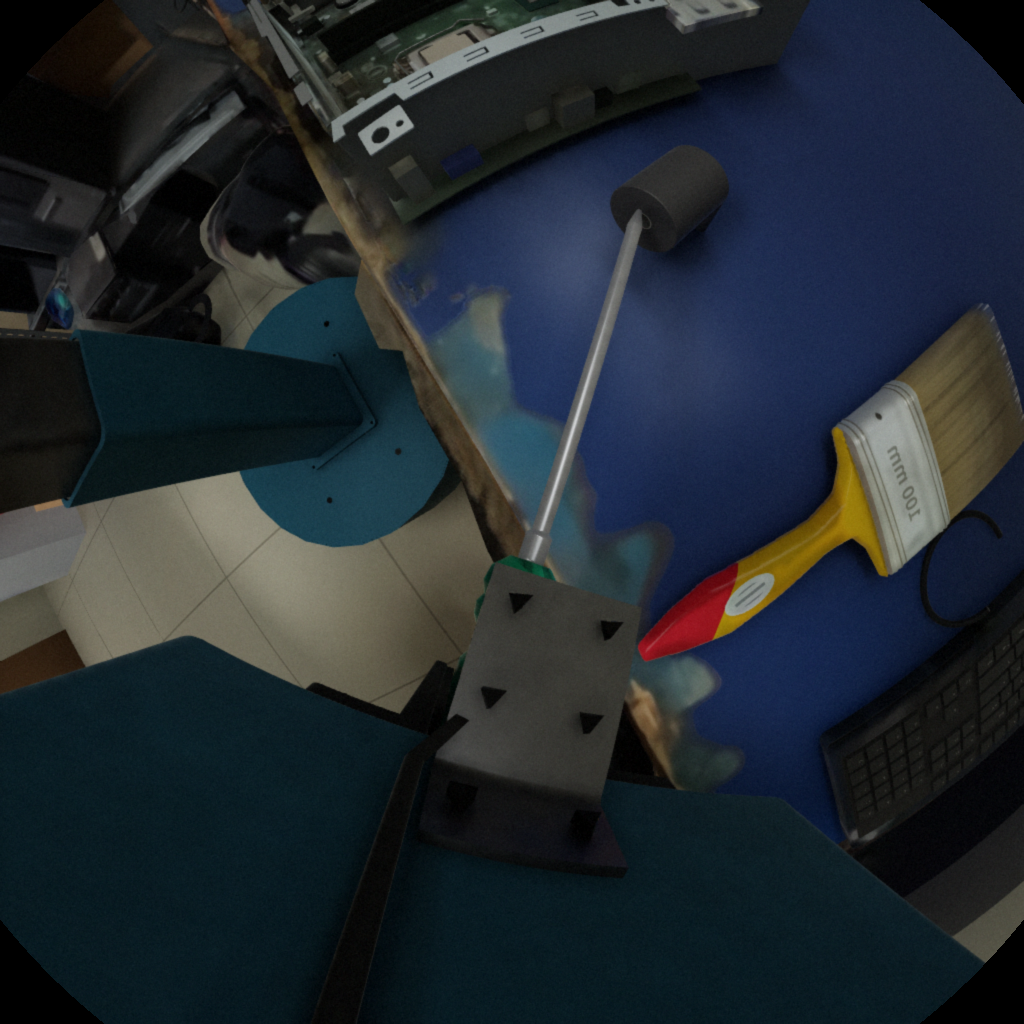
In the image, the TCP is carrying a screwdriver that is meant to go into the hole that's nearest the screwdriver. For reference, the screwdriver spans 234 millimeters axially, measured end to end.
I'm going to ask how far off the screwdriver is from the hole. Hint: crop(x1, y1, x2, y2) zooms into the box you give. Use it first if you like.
crop(570, 180, 670, 280)
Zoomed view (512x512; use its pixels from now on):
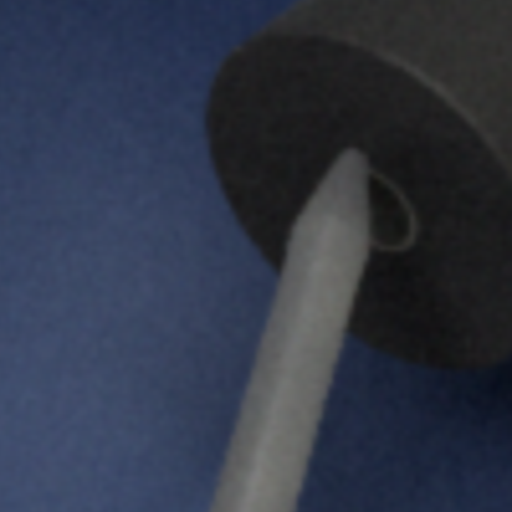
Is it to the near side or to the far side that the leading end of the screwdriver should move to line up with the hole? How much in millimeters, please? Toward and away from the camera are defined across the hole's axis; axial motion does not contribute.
6.6 mm to the far side
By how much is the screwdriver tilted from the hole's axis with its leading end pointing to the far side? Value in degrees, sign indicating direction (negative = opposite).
10
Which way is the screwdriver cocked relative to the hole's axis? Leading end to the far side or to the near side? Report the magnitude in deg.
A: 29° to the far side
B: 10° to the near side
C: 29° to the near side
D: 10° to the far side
D
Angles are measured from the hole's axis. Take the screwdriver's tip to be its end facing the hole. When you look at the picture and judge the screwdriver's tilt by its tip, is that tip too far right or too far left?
The tip is too far left.
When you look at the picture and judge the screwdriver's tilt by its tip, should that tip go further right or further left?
The tip should go further right.
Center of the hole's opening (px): (370, 206)
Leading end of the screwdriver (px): (355, 155)
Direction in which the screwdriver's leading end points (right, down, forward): [0.32, -0.94, 0.06]
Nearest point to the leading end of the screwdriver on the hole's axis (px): (353, 220)
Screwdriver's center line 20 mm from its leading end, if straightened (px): (211, 273)
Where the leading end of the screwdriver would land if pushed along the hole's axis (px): (372, 141)
